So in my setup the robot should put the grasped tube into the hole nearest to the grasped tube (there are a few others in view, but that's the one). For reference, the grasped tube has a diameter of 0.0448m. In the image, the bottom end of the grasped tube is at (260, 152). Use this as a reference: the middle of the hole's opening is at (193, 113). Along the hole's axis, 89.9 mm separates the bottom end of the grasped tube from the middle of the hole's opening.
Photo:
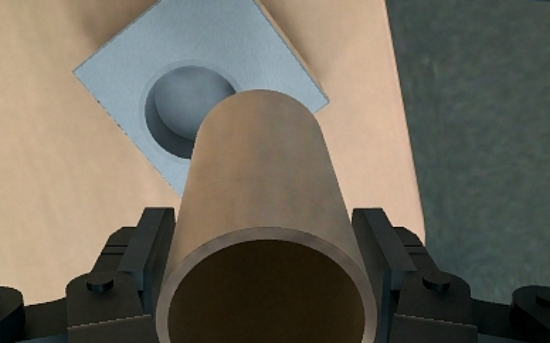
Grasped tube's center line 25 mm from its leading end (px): (261, 181)
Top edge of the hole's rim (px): (191, 65)
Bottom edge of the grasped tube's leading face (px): (260, 210)
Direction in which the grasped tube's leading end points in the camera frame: [-0.02, -0.37, 0.93]
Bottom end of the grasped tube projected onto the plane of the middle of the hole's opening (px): (257, 95)
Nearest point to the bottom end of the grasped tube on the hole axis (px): (171, 176)
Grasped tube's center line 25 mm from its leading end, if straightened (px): (261, 176)

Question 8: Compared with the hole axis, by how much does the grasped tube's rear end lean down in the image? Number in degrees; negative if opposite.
4

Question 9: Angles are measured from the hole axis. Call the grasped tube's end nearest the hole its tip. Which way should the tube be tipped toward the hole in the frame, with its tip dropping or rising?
dropping

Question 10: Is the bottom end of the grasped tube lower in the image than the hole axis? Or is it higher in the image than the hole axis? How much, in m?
0.0087 m higher

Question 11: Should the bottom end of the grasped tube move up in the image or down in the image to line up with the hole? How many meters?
0.0087 m down
